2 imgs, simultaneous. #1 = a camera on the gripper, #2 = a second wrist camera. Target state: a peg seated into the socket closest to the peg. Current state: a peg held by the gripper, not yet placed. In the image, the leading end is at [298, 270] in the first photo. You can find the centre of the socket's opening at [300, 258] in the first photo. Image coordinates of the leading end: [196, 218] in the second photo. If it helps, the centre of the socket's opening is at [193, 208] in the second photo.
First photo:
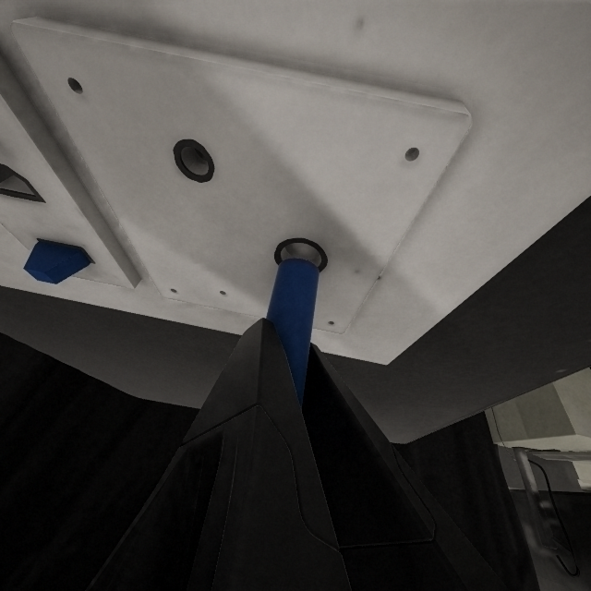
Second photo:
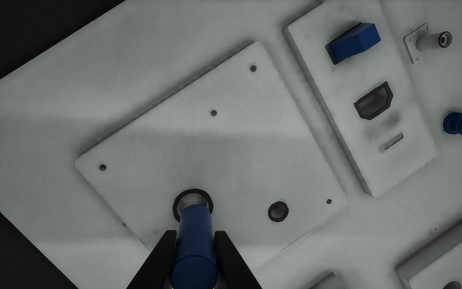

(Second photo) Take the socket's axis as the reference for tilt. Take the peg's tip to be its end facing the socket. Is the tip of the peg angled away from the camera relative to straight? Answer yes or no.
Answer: yes
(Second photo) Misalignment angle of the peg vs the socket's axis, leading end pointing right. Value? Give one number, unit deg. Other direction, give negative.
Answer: +4
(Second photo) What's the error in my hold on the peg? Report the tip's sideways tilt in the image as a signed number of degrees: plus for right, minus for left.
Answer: 4°
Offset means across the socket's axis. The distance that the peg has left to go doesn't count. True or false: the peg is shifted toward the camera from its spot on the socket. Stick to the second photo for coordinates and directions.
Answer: False
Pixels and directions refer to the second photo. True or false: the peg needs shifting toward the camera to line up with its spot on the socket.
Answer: True
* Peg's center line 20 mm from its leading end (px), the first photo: [290, 317]
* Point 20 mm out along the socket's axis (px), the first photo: [292, 297]
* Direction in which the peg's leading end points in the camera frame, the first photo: [0.16, -0.85, 0.50]
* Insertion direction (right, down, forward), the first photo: [0.17, -0.79, 0.59]
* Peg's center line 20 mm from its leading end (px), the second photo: [195, 236]
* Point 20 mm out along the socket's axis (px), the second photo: [195, 226]
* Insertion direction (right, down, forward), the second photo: [-0.19, -0.21, 0.96]
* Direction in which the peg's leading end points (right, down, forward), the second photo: [-0.11, -0.13, 0.98]
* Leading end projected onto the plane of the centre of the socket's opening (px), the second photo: [195, 211]
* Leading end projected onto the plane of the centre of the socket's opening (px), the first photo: [302, 254]
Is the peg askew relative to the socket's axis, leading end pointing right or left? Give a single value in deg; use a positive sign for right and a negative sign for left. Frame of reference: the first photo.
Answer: -1
